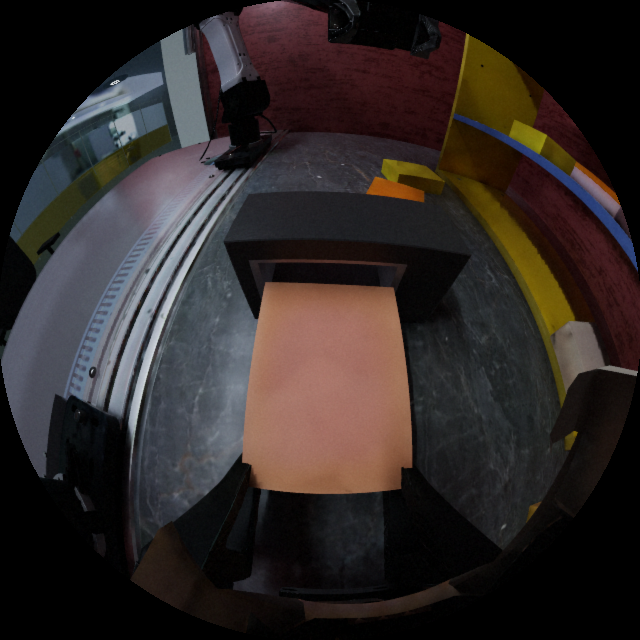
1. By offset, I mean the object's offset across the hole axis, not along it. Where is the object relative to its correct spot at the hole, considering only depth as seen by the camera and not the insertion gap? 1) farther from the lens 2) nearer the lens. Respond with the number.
1
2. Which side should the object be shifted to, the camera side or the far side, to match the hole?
The camera side, 10 mm.
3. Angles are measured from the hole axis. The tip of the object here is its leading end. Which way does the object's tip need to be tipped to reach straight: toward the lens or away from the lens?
Away from the lens, by 2°.
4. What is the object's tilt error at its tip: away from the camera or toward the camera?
The tip is off by 2° toward the camera.
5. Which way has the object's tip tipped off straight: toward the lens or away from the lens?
Toward the lens, by 2°.
